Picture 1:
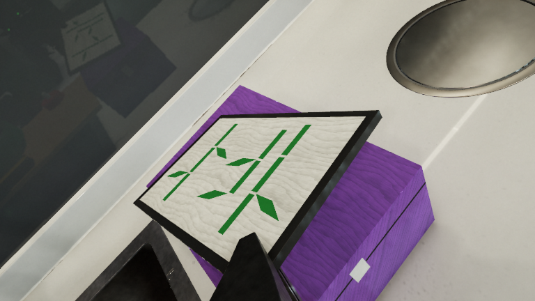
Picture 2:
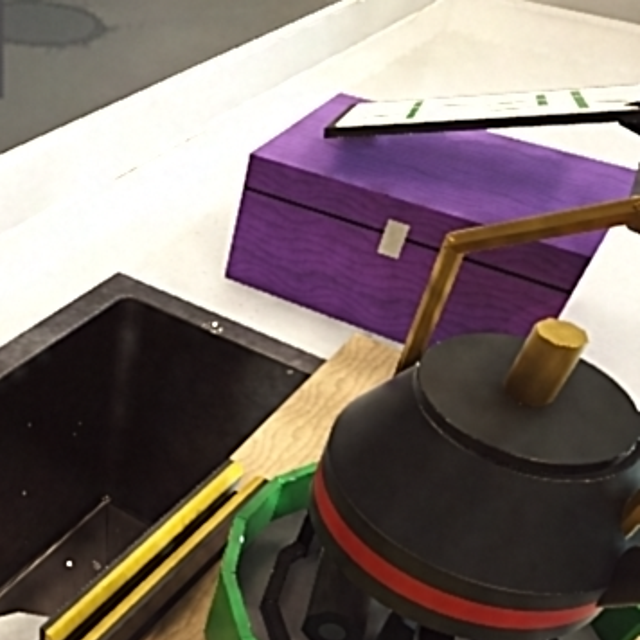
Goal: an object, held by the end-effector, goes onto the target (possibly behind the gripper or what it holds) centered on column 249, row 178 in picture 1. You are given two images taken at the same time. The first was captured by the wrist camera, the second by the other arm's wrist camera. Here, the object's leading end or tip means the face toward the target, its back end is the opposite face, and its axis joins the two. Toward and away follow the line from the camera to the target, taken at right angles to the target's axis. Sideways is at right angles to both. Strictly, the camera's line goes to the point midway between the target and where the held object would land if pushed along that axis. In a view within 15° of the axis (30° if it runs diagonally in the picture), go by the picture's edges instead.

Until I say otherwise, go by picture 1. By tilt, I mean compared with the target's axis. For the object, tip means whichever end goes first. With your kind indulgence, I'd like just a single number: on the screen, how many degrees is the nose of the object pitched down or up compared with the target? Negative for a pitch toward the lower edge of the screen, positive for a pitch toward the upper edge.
-7°

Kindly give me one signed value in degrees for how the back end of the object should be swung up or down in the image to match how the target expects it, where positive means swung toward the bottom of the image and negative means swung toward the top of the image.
+7°

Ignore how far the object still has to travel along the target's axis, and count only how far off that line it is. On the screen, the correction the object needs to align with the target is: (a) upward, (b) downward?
(a) upward

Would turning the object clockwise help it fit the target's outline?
Yes.

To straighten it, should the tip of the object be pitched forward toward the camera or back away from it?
The tip should be pitched back away from the camera.

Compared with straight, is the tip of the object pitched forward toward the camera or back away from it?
The tip is pitched forward toward the camera.

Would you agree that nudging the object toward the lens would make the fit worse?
Yes
